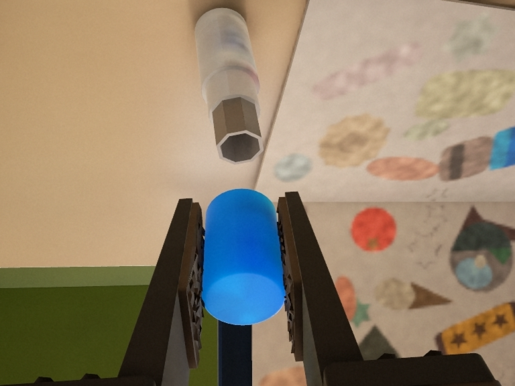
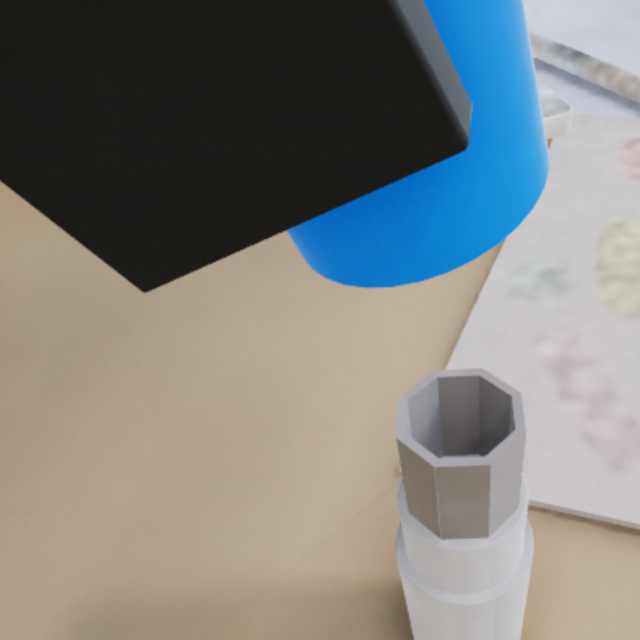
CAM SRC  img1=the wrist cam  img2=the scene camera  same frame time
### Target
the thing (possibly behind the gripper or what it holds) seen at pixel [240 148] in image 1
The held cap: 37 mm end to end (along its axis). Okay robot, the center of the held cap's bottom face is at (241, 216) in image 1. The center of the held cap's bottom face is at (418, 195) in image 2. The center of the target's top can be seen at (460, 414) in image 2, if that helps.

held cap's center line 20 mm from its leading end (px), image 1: (242, 257)
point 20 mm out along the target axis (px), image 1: (246, 187)
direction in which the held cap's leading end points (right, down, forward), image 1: [-0.05, -0.60, 0.80]
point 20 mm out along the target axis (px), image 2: (456, 299)
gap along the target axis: 34.9 mm
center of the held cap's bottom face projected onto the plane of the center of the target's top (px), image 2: (437, 434)
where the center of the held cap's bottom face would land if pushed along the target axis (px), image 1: (230, 144)

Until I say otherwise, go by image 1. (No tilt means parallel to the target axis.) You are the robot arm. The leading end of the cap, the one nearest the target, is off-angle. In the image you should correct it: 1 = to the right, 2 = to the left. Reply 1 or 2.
2

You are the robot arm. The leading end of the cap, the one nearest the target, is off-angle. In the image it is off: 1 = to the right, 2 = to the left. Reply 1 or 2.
1

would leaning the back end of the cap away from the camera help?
yes

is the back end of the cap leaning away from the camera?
no

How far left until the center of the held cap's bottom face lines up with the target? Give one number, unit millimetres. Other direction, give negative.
-3.6

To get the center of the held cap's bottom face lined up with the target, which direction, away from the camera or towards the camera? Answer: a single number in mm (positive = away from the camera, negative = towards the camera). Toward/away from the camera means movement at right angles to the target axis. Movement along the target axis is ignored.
3.0

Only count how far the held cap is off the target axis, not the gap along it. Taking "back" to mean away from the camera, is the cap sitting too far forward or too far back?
too far forward

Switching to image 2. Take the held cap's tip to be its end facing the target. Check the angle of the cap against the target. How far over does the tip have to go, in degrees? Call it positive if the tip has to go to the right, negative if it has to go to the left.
-14.4°

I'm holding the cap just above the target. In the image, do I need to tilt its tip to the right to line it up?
No
